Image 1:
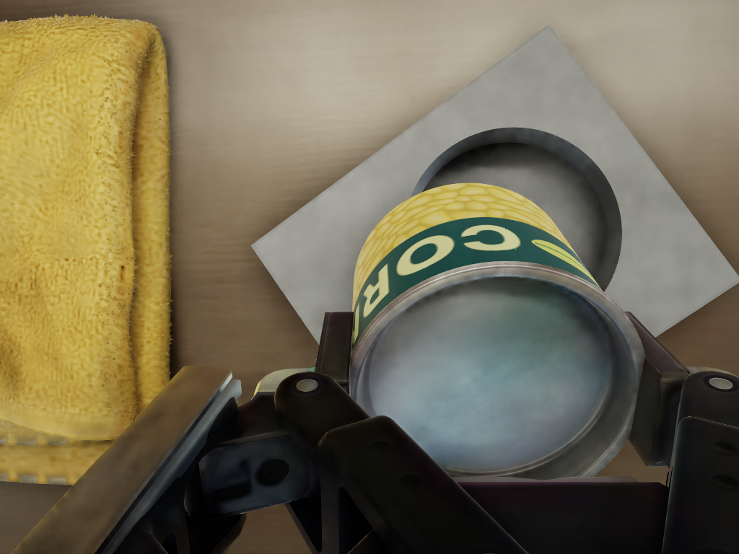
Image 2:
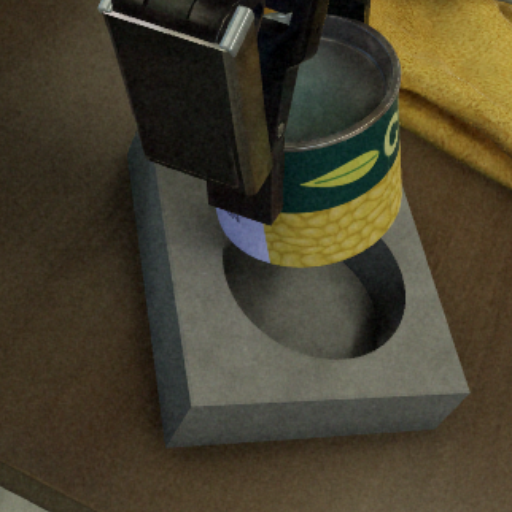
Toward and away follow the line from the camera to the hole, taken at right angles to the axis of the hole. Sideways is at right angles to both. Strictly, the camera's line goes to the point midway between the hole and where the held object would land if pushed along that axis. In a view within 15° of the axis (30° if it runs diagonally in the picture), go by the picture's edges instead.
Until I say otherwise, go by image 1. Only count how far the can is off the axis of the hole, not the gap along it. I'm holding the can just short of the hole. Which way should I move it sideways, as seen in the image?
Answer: Right.
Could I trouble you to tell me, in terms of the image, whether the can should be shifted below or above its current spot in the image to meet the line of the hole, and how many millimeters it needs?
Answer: Above, 15.9 mm
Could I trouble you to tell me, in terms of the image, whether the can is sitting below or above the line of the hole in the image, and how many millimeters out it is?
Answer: Below, 15.9 mm
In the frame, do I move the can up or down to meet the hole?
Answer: up
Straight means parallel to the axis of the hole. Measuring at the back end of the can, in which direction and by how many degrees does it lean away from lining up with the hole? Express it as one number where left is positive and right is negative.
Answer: -7°
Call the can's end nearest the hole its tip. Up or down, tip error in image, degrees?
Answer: Up 25°
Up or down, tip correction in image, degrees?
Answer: Down 25°
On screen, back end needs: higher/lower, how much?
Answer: Higher, 25°
